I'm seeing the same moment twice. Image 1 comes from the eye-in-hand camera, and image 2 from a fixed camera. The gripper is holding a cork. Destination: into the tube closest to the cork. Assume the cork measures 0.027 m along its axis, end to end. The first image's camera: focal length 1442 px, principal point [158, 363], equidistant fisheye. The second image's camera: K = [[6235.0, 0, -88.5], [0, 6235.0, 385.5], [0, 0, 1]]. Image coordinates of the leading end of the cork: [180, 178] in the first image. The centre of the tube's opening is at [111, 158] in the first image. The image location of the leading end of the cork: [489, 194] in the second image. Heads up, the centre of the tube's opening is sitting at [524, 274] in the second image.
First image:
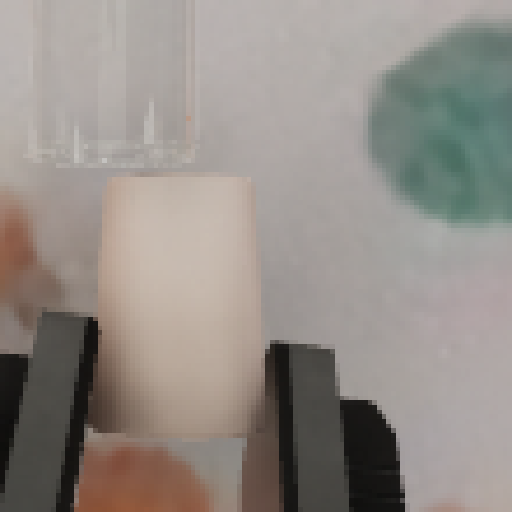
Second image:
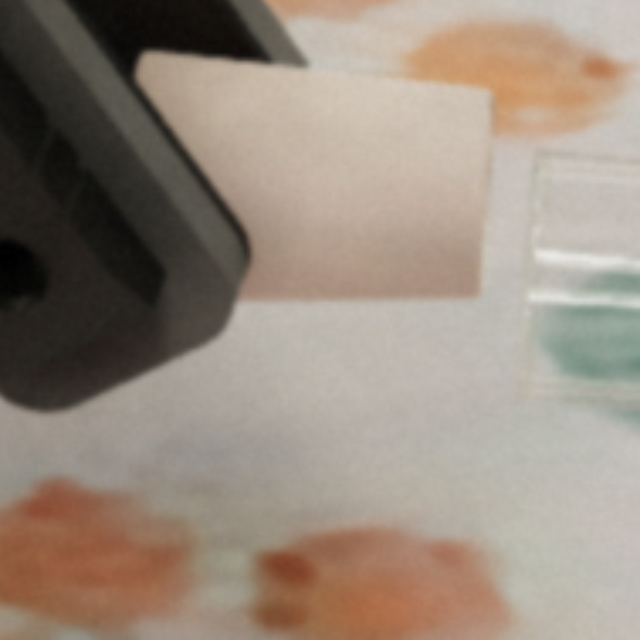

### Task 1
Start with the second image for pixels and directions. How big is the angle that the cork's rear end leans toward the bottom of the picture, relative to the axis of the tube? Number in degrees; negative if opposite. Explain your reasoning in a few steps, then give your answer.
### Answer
Leading end at [489, 194]
20 mm back along its center line: [225, 181]
If it were straight, that would be at [226, 173]
The difference has a component of 8.2 px toward the bottom of the picture
At about 13.14 px/mm, that's 8.2 / 13.14 = 0.6 mm
Its rear end leans asin(0.6 / 20) = 2° that way, so its leading end points toward the top of the picture
Answer: 2
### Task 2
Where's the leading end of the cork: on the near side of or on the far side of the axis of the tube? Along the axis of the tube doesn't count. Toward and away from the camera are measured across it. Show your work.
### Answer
The second image: leading end at [489, 194], tube at [524, 274]
The first image: leading end at [180, 178], tube at [111, 158]
Let g be the gap along the axis, d the offset away from the second image's camera, and s the offset downward in the second image
s ≈ -5.9 mm
In the second image it looks 3.2 mm out along the axis: 1.0 g + 0.01 d = 3.2
In the first image it looks 7.3 mm across the axis (right is positive): -0.85 d + 0.52 s = 7.3
Solving: g = 3.3 mm, d = -12.2 mm
Answer: near side
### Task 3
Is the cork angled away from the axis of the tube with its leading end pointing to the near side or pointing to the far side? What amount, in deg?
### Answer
near side, 1°
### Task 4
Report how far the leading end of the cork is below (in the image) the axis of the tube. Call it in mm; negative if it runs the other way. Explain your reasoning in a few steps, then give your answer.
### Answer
Leading end at [489, 194], tube at [524, 274]
Gap along the axis ≈ 3.3 mm
Pushed straight in, it lands at [532, 197]
Its miss has a component of 77.4 px toward the top of the picture
Scale that way ≈ 13.02 px/mm
Offset = 77.4 / 13.02 = 5.9 mm
Answer: -5.9
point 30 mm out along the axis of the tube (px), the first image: [111, 420]
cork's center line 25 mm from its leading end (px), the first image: [177, 411]
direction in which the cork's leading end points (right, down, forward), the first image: [0.01, -1.00, -0.07]
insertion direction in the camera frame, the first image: [0.00, -1.00, -0.03]
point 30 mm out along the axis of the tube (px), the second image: [140, 243]
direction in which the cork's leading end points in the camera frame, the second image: [0.99, 0.05, -0.11]
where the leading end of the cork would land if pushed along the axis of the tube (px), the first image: [180, 147]
